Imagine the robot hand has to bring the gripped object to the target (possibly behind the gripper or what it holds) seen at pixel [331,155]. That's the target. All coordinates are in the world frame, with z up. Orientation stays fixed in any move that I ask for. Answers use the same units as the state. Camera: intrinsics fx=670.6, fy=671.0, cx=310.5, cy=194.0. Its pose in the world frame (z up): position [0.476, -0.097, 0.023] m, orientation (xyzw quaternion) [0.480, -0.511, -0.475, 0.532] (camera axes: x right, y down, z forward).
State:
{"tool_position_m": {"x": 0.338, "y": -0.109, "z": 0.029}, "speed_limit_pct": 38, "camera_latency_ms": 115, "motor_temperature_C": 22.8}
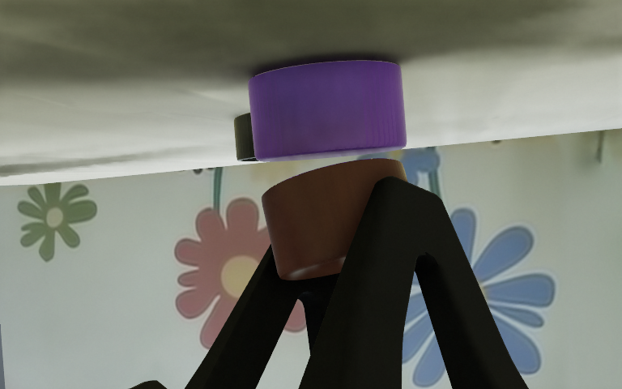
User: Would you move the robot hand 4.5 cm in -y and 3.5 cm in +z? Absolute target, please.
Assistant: {"x": 0.338, "y": -0.154, "z": 0.064}
